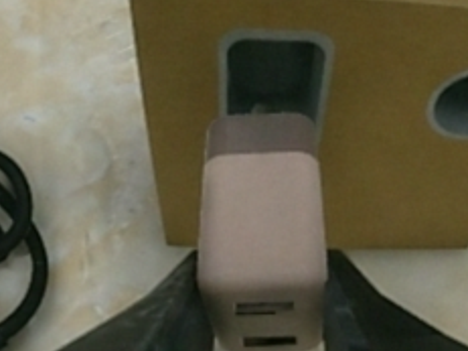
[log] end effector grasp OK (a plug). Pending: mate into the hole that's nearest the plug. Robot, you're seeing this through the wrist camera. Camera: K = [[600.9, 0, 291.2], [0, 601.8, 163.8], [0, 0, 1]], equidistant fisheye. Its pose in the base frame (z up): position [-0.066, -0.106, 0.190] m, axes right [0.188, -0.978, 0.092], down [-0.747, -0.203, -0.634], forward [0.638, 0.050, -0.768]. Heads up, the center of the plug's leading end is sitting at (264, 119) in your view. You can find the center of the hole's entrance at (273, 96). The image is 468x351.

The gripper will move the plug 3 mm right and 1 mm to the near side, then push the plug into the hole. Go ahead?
Not yet. Roll the plug 6° clockwise, as seen from its tail end. Then make that move, and slide it straight in.
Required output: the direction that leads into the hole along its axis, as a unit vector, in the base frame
[0.98, 0.22, 0.00]
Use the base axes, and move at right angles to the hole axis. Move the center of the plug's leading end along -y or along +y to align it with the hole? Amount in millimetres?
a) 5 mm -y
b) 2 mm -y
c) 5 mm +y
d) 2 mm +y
b
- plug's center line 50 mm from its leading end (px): (265, 278)
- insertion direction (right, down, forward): [-0.03, -0.77, 0.63]
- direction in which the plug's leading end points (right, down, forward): [-0.04, -0.78, 0.63]
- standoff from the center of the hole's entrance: 8 mm
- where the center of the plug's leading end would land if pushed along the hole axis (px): (264, 99)
